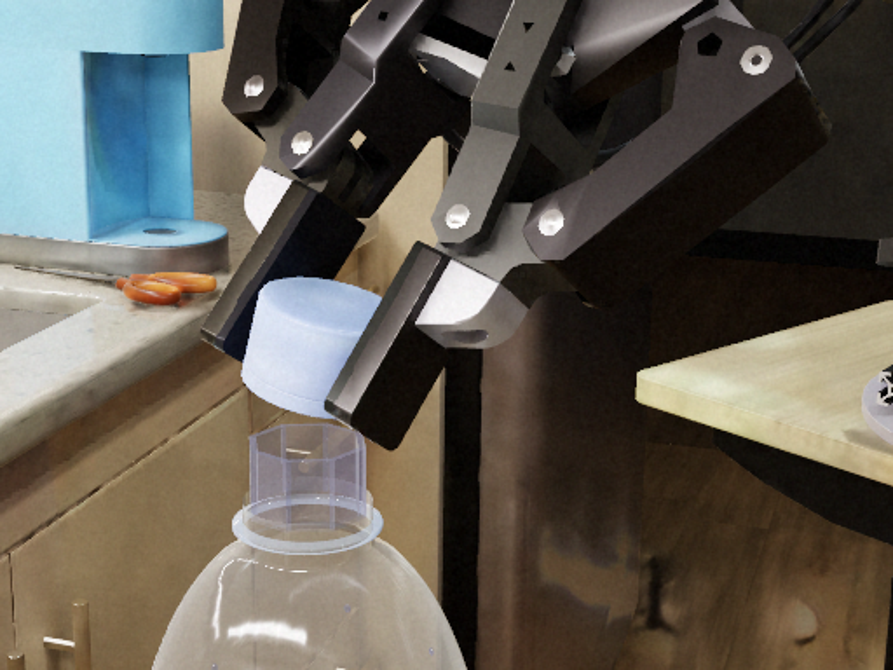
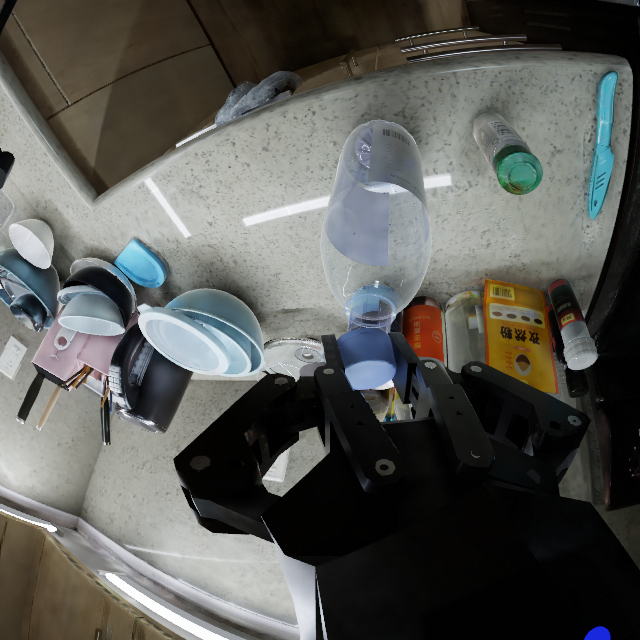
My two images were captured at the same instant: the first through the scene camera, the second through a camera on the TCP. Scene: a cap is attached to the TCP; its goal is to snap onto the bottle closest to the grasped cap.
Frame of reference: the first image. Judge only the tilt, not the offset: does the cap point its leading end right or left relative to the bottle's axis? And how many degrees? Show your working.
Leading end at x=314, y=387
10 mm back along its center line: x=324, y=342
If it were straight, that would be at x=314, y=339
The difference has a component of 10.2 px right
At about 4.98 px/mm, that's 10.2 / 4.98 = 2.0 mm
Its back end leans asin(2.0 / 10) = 12° that way, so its leading end points left
=> 12° left
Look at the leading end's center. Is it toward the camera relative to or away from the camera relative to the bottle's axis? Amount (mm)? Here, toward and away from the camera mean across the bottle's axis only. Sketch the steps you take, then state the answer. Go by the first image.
The first image: leading end at x=314, y=387, bottle at x=307, y=442
The second image: leading end at x=362, y=345, bottle at x=368, y=336
Let g be the gap along the axis, d the offset away from the first image's camera, and s the offset to the right in the first image
s ≈ 1.6 mm
In the first image it looks 11.1 mm out along the axis: 0.94 g + 0.33 d = 11.1
In the second image it looks 5.0 mm out along the axis: 0.83 g - 0.44 d - 0.35 s = 5.0
Solving: g = 9.8 mm, d = 5.8 mm
=> 5.8 mm away
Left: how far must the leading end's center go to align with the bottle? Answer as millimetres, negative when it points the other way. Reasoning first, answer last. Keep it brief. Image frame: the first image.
Leading end at x=314, y=387, bottle at x=307, y=442
Gap along the axis ≈ 9.7 mm
Pushed straight on, it lands at x=314, y=432
Its miss has a component of 7.7 px right
Scale that way ≈ 4.94 px/mm
Offset = 7.7 / 4.94 = 1.6 mm
=> 1.6
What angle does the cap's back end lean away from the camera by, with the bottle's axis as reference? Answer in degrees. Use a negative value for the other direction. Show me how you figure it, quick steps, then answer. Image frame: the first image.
If it were straight, the cap would be seen about 72° from end-on
It's seen about 67° from end-on
Its back end leans 72 - 67 = 5° toward the camera, so its leading end points away from the camera
=> -5
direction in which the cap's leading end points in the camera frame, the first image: [-0.22, 0.91, 0.34]
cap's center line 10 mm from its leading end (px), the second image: x=365, y=361
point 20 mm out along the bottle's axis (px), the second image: x=364, y=368
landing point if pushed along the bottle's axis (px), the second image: x=364, y=330
